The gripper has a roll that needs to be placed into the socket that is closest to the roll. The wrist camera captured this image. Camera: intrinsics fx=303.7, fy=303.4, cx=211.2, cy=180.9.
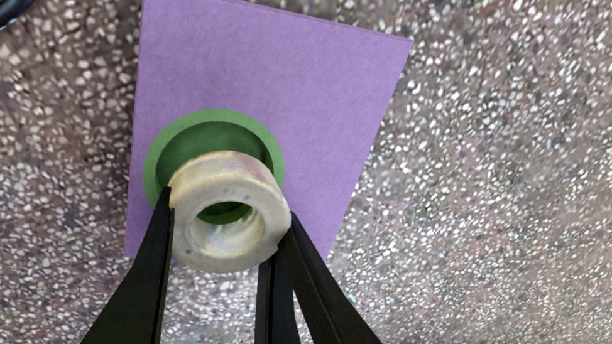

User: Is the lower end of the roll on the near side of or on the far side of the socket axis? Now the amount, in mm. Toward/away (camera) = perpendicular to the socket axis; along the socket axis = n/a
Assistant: 7.2 mm to the far side
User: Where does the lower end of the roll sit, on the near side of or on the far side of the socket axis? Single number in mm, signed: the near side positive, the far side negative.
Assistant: -7.2
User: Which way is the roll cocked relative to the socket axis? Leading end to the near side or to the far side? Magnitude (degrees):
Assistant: 7° to the near side
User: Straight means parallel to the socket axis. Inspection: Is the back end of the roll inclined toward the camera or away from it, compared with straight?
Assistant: The back end is inclined 7° away from the camera.
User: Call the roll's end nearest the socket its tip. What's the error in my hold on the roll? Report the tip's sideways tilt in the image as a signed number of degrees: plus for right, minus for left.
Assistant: 4°
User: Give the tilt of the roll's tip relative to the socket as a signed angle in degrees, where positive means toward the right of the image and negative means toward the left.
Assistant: +4°
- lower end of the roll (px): [221, 199]
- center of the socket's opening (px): [215, 179]
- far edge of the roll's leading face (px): [234, 238]
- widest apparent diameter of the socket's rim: 119 px
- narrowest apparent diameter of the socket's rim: 107 px
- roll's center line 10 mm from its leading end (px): [224, 216]
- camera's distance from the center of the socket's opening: 11.3 cm
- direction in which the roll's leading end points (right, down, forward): [-0.09, -0.53, 0.84]
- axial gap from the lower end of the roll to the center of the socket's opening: 3.1 mm
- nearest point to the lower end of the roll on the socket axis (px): [216, 182]
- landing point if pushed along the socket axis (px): [220, 195]
